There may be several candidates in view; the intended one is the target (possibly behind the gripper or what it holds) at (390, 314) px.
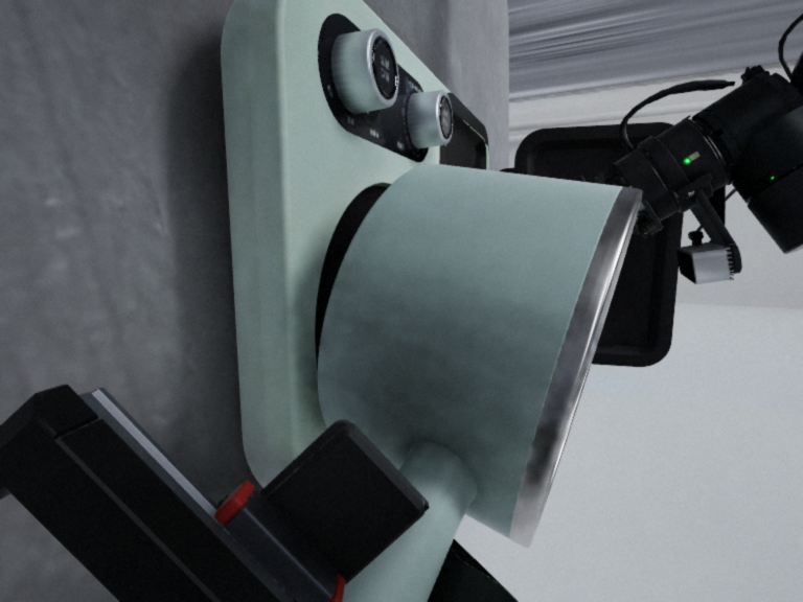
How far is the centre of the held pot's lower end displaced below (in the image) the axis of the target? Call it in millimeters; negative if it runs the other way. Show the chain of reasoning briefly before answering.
Leading end at (410, 310), target at (390, 314)
Gap along the axis ≈ 23.0 mm
Pushed straight in, it lands at (373, 308)
Its miss has a component of 4.9 px up in the image
Scale that way ≈ 1.69 px/mm
Offset = 4.9 / 1.69 = 2.9 mm
=> -2.9

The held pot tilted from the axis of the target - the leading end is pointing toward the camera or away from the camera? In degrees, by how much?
Away, 2°

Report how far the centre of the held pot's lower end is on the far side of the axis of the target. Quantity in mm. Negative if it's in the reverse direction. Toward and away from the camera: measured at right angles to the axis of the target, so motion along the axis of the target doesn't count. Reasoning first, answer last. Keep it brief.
Leading end at (410, 310), target at (390, 314)
Gap along the axis ≈ 23.0 mm
Pushed straight in, it lands at (373, 308)
Its miss has a component of 18.3 px toward the camera
Scale that way ≈ 0.75 px/mm
Offset = 18.3 / 0.75 = 24.4 mm
=> -24.4

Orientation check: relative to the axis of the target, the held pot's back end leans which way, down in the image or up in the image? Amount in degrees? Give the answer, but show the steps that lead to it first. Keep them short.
Leading end at (410, 310)
50 mm back along its center line: (498, 339)
If it were straight, that would be at (503, 317)
The difference has a component of 22.6 px down in the image
At about 2.02 px/mm, that's 22.6 / 2.02 = 11.2 mm
Its back end leans asin(11.2 / 50) = 13° that way, so its leading end points up in the image
=> Down, 13°
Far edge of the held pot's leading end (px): (455, 315)
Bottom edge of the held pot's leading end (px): (372, 443)
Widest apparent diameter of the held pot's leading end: 296 px
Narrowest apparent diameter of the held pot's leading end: 128 px
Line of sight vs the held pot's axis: 66°
